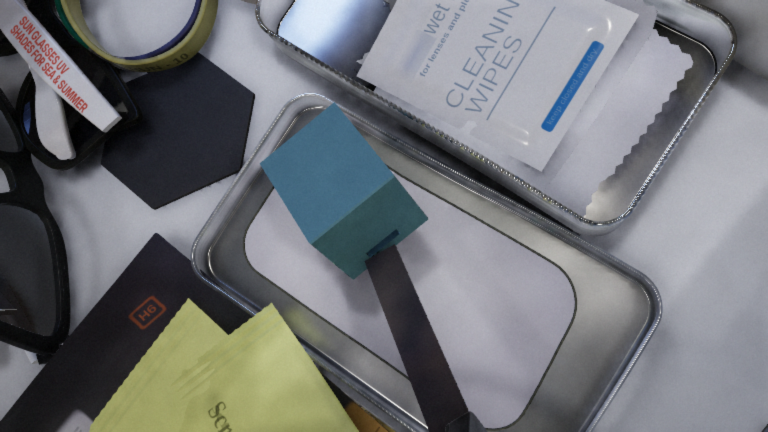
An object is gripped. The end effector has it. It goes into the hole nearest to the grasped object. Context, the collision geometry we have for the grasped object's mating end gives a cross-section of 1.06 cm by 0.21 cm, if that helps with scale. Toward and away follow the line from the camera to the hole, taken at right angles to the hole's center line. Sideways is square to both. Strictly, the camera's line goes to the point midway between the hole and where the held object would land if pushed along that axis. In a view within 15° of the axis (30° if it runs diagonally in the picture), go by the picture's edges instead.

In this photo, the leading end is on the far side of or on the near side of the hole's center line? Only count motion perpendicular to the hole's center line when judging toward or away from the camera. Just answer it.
Far side

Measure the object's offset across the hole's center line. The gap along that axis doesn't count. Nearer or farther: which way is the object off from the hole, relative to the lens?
Farther

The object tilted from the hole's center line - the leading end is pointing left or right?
Right

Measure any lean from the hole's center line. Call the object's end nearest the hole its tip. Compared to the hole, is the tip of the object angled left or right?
Right.

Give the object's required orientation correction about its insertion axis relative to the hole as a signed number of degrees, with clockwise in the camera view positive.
-7°

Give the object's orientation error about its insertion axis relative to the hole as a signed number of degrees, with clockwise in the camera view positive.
7°

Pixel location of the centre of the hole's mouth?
(383, 243)

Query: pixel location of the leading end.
(380, 253)

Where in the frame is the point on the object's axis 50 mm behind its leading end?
(442, 401)

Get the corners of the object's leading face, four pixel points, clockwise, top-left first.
(363, 259), (394, 244), (396, 247), (366, 262)

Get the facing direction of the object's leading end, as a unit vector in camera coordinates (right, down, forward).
[-0.32, -0.71, 0.62]

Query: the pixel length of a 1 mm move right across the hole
3.4

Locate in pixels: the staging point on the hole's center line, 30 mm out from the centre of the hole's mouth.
(436, 316)

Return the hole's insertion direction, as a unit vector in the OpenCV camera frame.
[-0.48, -0.63, 0.61]

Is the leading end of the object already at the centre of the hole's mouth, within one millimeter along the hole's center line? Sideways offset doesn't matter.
Yes

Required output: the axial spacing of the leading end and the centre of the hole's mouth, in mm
0.4 mm

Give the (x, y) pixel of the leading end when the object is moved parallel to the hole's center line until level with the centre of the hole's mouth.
(379, 252)
